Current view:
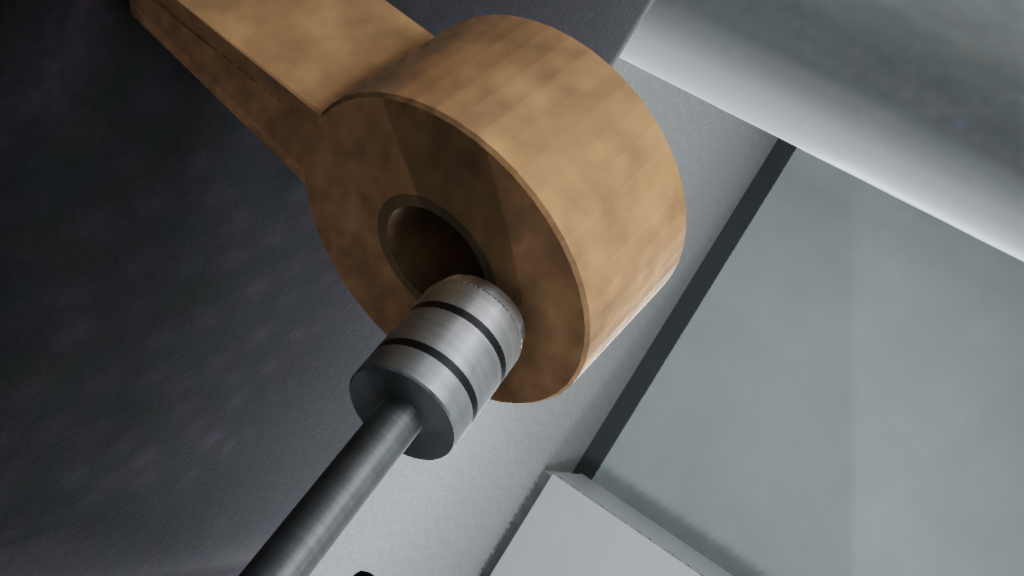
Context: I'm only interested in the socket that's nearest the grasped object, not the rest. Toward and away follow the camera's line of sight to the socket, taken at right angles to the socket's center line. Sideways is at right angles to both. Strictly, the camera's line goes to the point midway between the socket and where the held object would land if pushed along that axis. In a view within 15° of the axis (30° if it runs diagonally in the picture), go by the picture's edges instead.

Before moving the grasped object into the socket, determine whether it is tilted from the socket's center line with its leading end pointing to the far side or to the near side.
far side
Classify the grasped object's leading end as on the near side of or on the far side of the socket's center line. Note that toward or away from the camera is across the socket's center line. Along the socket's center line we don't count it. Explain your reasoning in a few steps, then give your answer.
Leading end at (480, 314), socket at (435, 261)
Gap along the axis ≈ 2.6 mm
Pushed straight in, it lands at (490, 305)
Its miss has a component of 11.6 px to the near side
Scale that way ≈ 3.42 px/mm
Offset = 11.6 / 3.42 = 3.4 mm
Final answer: near side
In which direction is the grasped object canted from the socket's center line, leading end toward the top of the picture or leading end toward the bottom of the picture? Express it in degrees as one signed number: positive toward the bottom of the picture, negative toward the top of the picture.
-7
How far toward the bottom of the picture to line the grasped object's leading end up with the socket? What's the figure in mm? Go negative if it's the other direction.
-11.3
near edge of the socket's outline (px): (461, 235)
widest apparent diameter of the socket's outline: 128 px
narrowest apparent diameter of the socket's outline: 70 px
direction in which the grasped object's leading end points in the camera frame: [0.45, -0.58, 0.68]
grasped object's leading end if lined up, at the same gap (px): (424, 269)
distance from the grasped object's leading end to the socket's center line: 11.8 mm
